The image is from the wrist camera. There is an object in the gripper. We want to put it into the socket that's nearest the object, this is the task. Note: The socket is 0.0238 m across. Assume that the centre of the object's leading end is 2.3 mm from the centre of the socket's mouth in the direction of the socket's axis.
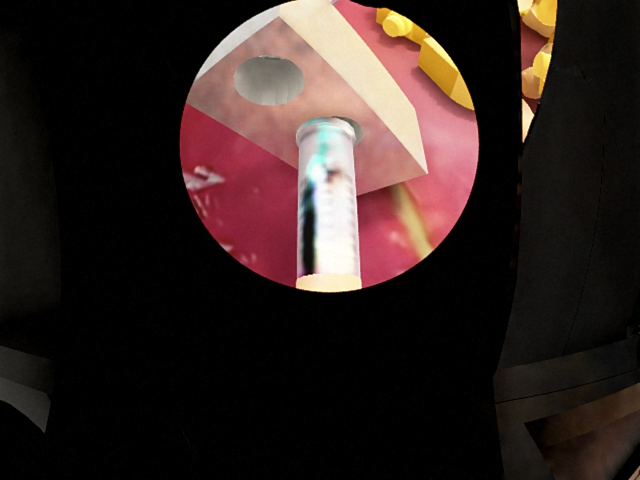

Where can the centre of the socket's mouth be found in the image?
(334, 135)
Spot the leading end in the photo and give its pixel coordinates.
(325, 134)
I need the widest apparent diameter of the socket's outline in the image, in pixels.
59
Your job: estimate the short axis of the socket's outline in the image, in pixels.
36
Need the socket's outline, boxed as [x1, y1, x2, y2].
[305, 116, 364, 151]
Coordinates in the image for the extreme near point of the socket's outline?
(334, 116)
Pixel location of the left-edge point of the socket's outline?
(305, 136)
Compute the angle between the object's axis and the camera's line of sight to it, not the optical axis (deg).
52
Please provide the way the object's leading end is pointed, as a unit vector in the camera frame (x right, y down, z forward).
[-0.01, -0.94, 0.33]
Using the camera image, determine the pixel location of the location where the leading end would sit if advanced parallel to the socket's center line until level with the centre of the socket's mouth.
(325, 129)
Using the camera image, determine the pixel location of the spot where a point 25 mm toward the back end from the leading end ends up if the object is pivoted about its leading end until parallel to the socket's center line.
(327, 189)
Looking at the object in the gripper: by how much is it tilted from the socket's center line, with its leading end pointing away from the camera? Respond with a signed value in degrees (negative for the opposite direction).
0
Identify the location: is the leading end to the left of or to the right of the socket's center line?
Left
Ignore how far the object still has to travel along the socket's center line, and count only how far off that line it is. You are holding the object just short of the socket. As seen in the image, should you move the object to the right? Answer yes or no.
Yes
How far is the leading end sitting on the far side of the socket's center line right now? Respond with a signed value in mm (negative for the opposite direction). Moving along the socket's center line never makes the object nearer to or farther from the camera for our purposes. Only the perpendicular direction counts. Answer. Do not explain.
-3.9
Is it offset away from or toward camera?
Toward
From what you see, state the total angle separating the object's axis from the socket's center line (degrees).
0
